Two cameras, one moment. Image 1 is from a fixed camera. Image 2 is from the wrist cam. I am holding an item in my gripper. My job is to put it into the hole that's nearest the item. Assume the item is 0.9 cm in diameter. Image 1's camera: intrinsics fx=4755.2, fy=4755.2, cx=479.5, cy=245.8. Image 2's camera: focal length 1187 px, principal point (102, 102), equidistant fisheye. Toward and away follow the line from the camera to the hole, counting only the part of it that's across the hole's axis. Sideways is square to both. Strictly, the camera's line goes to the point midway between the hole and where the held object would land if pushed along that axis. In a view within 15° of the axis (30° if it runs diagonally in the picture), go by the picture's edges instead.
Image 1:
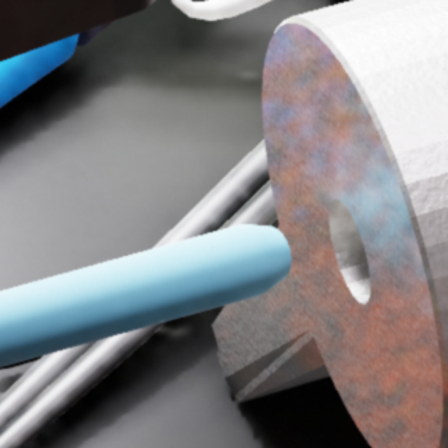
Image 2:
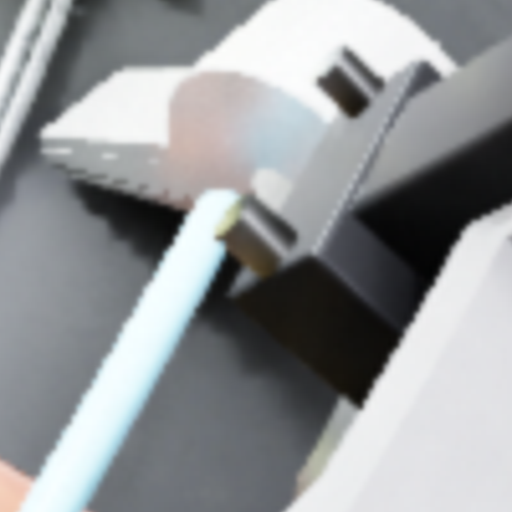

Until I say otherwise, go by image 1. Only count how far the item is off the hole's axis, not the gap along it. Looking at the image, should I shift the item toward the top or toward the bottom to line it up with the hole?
Shift it toward the bottom of the image.
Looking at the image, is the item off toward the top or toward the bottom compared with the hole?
It's off toward the top of the image.
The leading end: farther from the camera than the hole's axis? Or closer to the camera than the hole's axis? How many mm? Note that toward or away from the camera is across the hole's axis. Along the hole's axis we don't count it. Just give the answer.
Farther, 7.4 mm
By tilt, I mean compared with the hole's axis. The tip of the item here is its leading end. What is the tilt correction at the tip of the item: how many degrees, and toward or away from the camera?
21° toward the camera
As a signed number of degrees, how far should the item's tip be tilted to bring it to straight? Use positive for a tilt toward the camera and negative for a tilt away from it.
+21°
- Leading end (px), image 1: (274, 253)
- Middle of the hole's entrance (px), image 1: (349, 251)
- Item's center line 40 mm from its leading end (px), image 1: (11, 326)
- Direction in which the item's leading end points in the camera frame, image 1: [0.75, -0.21, 0.62]
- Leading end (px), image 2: (224, 202)
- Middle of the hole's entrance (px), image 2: (280, 198)
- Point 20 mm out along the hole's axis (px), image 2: (212, 263)
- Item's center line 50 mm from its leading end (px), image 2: (116, 396)
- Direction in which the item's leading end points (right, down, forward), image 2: [0.42, -0.57, 0.71]
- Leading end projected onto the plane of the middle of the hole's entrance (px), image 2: (248, 180)
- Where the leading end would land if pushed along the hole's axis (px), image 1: (328, 237)
